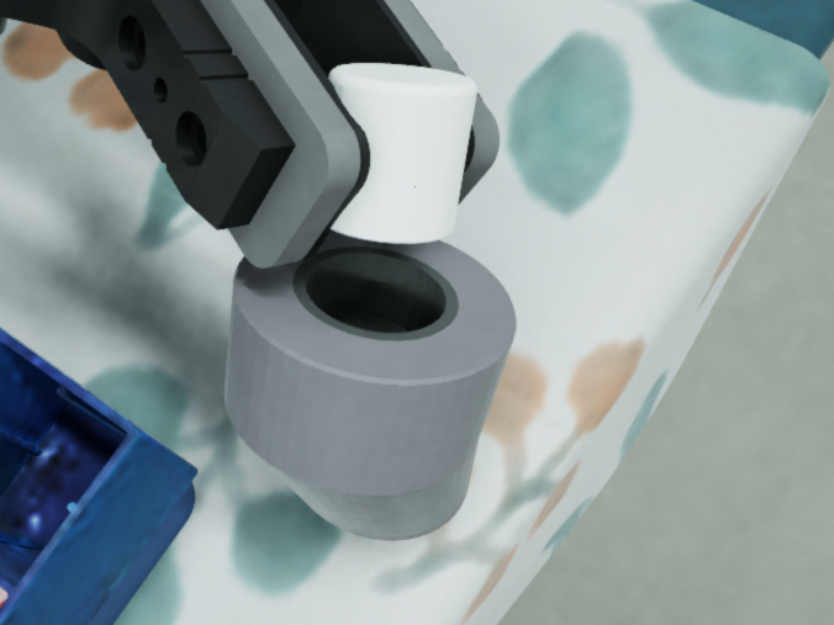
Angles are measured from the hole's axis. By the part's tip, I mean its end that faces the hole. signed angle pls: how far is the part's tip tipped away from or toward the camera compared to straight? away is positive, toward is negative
-11.4°

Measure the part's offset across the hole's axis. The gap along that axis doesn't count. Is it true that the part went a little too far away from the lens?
No

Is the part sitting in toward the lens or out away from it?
in

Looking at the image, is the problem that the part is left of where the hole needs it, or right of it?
It's left of it.

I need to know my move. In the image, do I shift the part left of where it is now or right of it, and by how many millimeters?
Right of it, 0.8 mm

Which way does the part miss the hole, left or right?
left

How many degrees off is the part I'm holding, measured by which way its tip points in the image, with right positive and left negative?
4.0°
